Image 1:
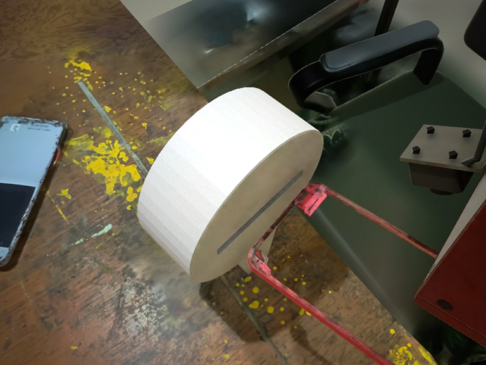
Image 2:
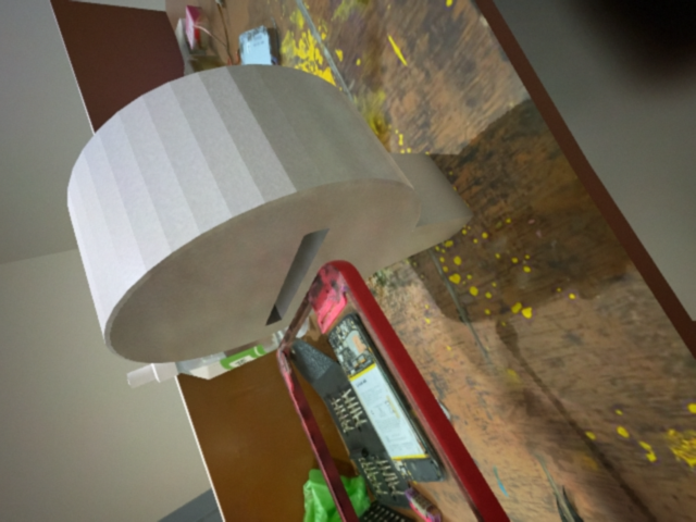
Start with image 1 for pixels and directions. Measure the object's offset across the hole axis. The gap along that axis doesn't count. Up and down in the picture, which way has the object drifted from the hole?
Up
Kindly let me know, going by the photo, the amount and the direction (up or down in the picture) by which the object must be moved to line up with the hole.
Down, 3.2 mm
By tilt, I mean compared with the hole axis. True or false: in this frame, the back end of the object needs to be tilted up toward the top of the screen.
False
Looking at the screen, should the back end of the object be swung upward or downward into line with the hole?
downward
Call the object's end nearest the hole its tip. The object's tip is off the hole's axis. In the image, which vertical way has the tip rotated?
Down
